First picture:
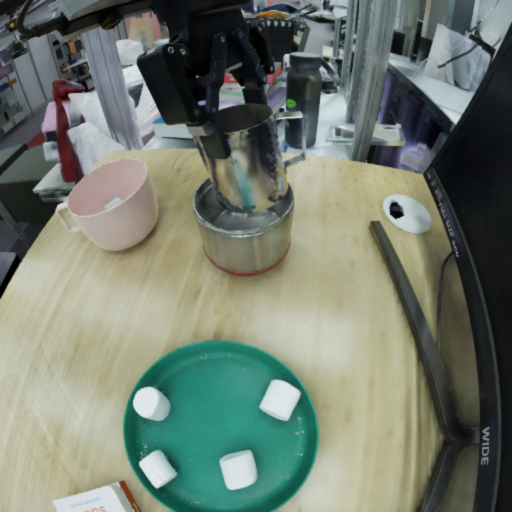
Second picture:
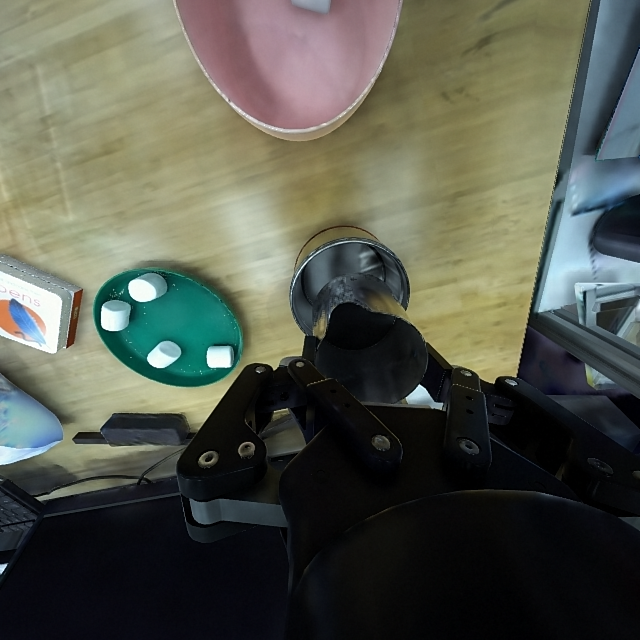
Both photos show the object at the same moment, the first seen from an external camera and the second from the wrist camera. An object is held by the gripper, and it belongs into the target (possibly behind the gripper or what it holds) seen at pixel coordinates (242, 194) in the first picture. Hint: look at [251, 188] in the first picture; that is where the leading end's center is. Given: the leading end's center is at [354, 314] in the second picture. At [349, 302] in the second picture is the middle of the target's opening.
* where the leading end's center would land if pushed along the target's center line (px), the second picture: [353, 310]
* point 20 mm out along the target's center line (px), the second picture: [353, 312]
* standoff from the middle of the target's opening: 7.8 mm
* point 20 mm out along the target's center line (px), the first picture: [241, 179]
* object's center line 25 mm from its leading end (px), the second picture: [357, 325]
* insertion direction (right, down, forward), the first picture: [0.03, 0.60, 0.80]

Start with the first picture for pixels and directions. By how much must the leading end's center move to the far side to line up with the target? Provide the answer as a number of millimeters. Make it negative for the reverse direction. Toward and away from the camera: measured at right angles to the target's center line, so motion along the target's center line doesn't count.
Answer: 1.1

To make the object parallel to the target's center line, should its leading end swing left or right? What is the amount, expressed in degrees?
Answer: 7.8° left

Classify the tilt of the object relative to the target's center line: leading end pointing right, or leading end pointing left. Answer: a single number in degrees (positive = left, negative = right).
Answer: -7.8
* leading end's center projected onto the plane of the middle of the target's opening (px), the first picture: [251, 194]
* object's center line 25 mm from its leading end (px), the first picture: [247, 170]
